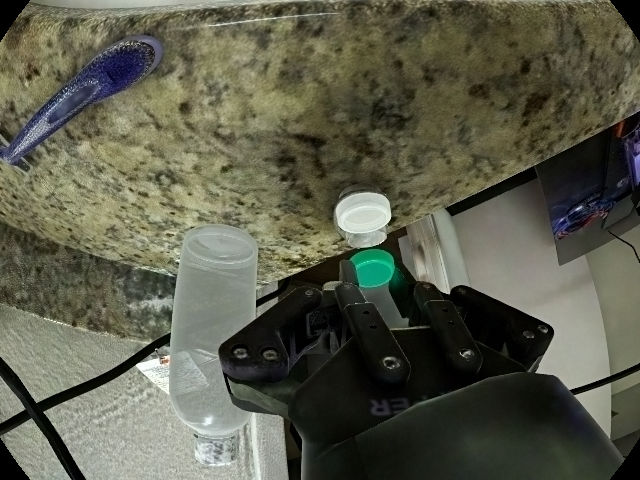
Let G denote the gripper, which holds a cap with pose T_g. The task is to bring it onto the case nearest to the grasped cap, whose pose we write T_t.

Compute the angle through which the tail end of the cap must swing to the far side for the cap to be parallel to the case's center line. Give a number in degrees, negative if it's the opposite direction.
18
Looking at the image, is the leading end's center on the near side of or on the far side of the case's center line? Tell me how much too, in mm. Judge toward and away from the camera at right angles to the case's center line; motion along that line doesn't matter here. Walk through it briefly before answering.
Leading end at (370, 264), case at (366, 239)
Gap along the axis ≈ 16.7 mm
Pushed straight on, it lands at (367, 241)
Its miss has a component of 2.4 px to the far side
Scale that way ≈ 0.62 px/mm
Offset = 2.4 / 0.62 = 3.9 mm
Final answer: Far side, 3.9 mm
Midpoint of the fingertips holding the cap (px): (370, 273)
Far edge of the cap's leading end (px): (372, 277)
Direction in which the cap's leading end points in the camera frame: [0.01, -0.72, 0.70]
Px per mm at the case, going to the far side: 0.6
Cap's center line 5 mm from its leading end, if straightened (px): (371, 271)
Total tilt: 18°
